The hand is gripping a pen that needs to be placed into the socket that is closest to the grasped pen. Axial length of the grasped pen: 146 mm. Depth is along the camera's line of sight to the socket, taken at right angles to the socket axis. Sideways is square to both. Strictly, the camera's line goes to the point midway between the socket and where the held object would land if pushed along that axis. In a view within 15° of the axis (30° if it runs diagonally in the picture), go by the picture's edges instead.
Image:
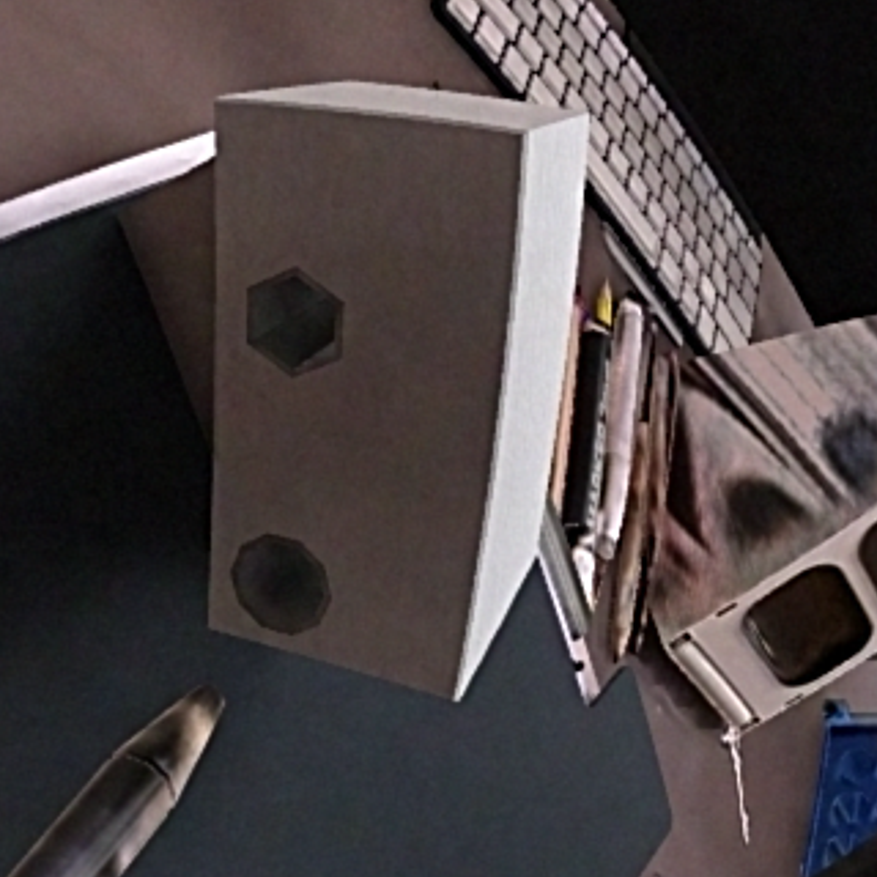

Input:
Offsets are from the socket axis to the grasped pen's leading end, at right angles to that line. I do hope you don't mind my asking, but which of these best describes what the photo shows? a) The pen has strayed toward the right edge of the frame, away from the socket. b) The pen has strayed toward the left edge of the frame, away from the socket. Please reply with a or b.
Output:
a

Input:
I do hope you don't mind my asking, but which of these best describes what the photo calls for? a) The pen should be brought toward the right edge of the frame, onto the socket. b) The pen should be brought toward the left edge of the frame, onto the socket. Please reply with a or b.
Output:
b

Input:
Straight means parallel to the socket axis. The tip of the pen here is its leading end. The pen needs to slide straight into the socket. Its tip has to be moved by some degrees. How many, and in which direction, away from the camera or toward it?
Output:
10 degrees, away from the camera.

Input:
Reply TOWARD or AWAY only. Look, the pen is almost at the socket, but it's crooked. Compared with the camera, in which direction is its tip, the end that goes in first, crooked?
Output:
TOWARD

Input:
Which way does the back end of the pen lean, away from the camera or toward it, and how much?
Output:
Away from the camera, 10 degrees.
